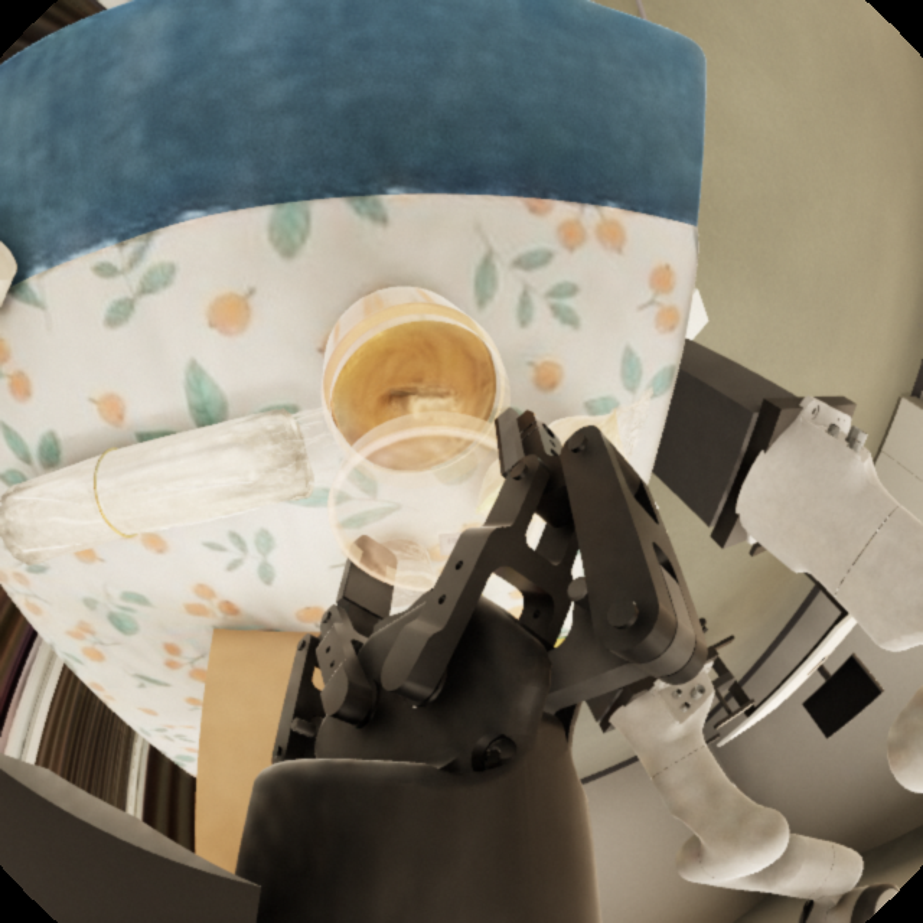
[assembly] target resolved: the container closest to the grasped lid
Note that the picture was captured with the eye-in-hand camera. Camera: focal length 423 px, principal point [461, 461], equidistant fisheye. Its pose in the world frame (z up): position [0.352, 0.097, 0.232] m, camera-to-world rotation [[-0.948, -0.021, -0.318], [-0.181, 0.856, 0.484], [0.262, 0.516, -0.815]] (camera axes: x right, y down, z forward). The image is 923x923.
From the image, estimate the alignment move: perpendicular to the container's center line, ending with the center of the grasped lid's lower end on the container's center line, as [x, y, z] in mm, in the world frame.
[5.2, -29.7, 0.0]

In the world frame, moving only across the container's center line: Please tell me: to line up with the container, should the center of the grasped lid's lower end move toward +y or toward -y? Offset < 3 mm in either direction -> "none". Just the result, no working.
-y

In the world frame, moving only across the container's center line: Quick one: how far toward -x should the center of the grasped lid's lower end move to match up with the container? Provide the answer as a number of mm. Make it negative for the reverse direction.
-5

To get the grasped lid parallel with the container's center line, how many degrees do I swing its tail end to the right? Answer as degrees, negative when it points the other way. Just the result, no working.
12

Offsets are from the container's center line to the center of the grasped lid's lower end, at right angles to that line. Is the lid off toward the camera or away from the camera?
away from the camera

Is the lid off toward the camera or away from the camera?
away from the camera

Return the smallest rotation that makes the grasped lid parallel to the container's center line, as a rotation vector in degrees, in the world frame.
[3, -12, 0]

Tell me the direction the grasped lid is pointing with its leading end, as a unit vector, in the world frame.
[-0.20, -0.05, -0.98]
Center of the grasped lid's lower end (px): [436, 505]
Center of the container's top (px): [417, 399]
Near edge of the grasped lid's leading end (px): [401, 416]
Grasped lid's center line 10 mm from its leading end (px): [436, 522]
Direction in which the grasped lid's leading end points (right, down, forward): [-0.05, -0.54, 0.84]
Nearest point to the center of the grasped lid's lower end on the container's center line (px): [435, 438]
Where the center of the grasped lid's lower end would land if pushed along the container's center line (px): [420, 460]
